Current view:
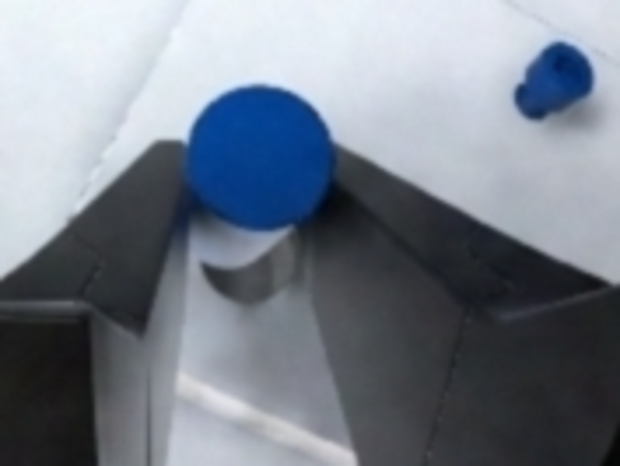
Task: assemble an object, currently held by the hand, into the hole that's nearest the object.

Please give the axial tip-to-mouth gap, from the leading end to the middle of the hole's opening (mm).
10.1 mm
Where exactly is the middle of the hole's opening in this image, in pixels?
(247, 256)
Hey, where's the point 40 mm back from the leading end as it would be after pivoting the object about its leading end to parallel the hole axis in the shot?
(295, 126)
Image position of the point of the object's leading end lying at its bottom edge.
(227, 268)
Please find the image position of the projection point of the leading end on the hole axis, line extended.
(261, 241)
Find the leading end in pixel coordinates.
(227, 220)
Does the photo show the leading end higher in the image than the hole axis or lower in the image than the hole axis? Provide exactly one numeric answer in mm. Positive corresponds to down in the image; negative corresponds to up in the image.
-3.5
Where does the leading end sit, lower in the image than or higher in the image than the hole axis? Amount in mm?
Higher, 3.5 mm
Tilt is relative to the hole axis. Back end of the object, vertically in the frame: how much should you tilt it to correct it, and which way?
9°, up
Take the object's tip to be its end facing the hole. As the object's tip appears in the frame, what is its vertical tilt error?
Tip tilted up
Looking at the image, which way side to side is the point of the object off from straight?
Right
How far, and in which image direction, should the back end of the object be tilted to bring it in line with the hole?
8° to the right
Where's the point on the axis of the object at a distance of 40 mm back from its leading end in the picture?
(252, 173)
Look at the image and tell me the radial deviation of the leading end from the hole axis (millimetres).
6.7 mm
